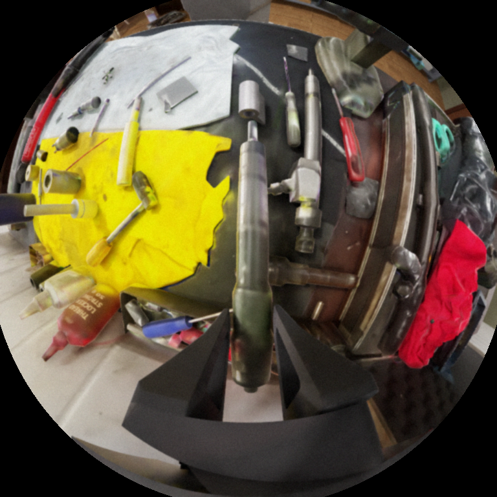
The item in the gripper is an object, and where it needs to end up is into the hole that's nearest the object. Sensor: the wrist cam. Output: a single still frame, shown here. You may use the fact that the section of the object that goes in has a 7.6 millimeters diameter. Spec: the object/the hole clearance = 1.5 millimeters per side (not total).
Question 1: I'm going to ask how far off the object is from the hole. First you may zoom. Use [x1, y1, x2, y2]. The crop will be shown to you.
[220, 60, 320, 160]
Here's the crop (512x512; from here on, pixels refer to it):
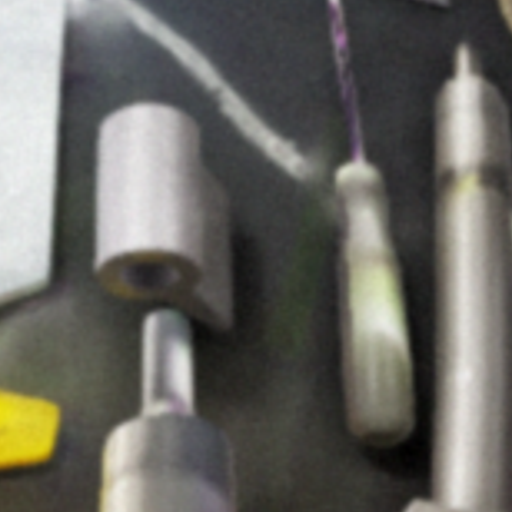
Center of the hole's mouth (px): (149, 276)
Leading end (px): (167, 321)
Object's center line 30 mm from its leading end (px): (168, 458)
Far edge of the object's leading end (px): (167, 335)
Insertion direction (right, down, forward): [0.00, -0.98, -0.19]
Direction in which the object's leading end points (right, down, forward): [0.00, -1.00, 0.08]
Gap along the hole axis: 17.7 mm
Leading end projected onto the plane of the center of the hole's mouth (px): (166, 238)

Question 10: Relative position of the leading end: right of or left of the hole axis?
Right

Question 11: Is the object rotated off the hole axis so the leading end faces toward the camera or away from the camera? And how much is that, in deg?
Away, 16°

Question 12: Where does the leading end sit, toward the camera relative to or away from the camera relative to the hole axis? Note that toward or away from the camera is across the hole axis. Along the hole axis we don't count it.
Toward
